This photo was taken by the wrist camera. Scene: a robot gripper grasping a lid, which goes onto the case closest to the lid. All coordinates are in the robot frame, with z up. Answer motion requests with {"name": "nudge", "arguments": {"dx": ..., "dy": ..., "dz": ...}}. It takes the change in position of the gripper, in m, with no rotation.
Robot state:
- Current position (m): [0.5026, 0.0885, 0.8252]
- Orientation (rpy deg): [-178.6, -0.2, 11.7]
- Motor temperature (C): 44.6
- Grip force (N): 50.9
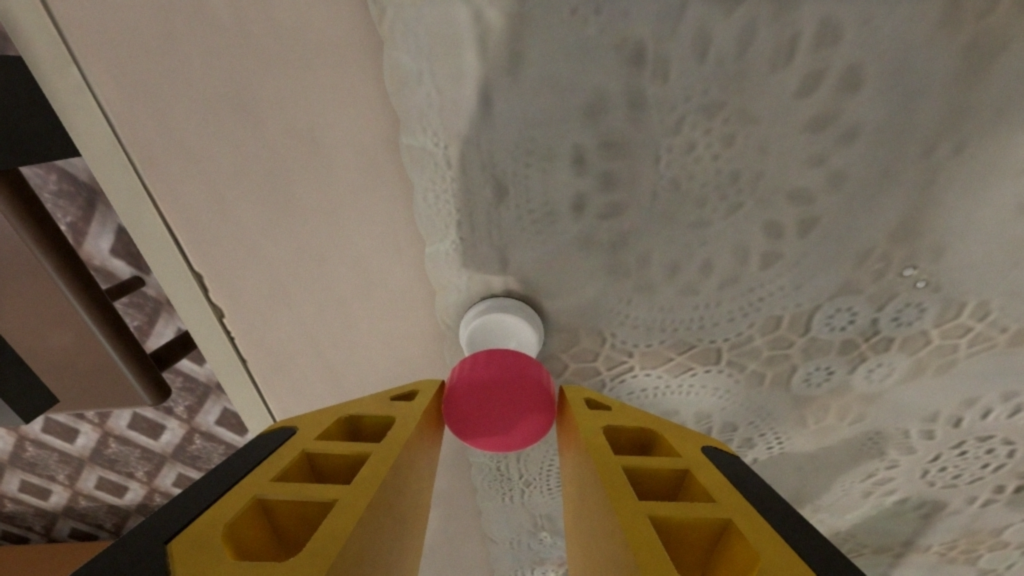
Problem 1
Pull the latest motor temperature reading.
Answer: 44.6 C
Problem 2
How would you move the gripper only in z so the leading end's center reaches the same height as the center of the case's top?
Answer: {"name": "nudge", "arguments": {"dx": 0.0000, "dy": 0.0000, "dz": -0.0303}}
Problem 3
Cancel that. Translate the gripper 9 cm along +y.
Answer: {"name": "nudge", "arguments": {"dx": 0.0000, "dy": 0.0900, "dz": 0.0000}}
